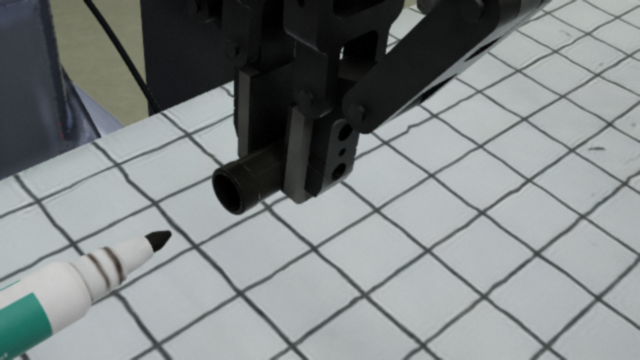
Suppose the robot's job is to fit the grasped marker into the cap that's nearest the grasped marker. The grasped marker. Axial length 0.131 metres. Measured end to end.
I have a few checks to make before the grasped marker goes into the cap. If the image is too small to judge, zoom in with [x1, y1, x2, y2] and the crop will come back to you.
[90, 110, 330, 350]
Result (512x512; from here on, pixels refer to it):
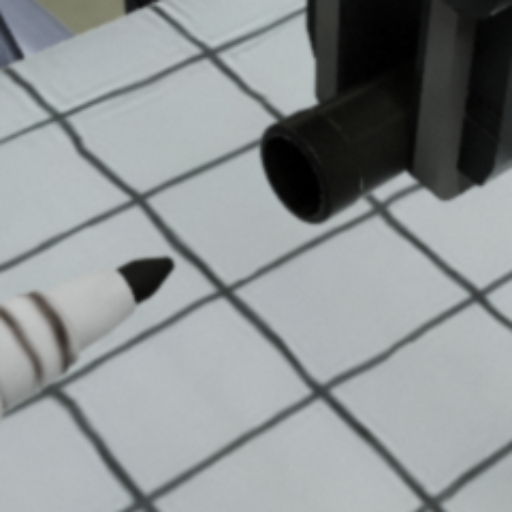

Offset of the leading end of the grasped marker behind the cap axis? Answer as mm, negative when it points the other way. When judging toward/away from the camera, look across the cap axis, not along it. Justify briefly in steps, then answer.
Leading end at (171, 261), cap at (292, 176)
Gap along the axis ≈ 25.5 mm
Pushed straight in, it lands at (320, 179)
Its miss has a component of 23.4 px toward the viewer
Scale that way ≈ 3.39 px/mm
Offset = 23.4 / 3.39 = 6.9 mm
Final answer: -6.9

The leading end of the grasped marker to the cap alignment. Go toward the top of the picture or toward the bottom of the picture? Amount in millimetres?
2.3 mm up
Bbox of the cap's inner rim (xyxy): [264, 136, 321, 216]
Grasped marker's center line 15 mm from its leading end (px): (73, 316)
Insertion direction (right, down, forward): [0.70, -0.41, 0.58]
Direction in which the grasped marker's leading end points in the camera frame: [0.70, -0.42, 0.58]
